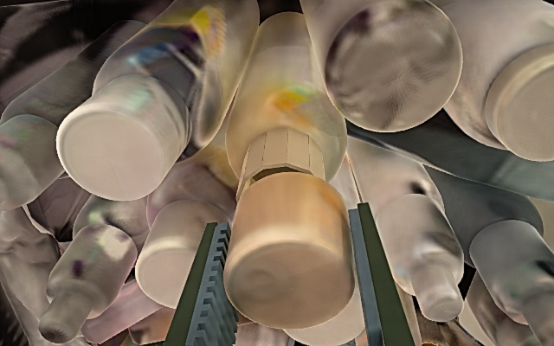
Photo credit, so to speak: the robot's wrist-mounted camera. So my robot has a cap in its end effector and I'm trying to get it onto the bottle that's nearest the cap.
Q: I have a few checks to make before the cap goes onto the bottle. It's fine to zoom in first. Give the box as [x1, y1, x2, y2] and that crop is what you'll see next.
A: [180, 90, 420, 330]
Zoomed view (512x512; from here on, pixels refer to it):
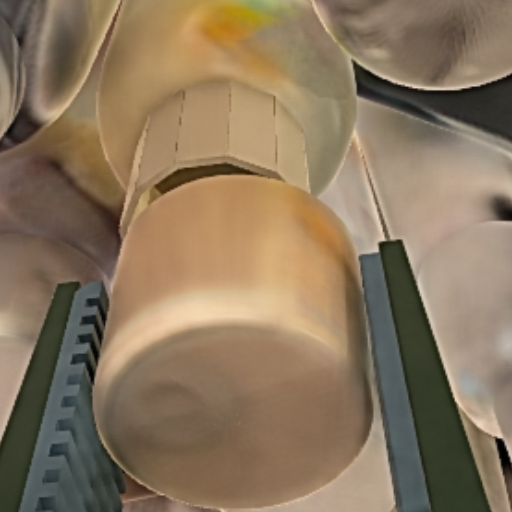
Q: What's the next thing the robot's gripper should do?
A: Move the cap 3.9 mm left. Then guide it straight on.
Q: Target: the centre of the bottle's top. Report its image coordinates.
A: [217, 240]
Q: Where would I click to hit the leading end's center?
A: [238, 274]
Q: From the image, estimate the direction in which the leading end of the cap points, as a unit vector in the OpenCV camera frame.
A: [0.04, -0.53, 0.85]
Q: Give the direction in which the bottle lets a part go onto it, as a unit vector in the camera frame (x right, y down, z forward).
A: [0.04, -0.52, 0.85]
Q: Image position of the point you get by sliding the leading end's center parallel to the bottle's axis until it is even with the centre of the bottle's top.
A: [239, 241]
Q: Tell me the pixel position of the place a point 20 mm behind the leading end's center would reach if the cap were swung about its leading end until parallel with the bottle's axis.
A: [236, 358]
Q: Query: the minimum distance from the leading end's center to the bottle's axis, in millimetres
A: 3.9
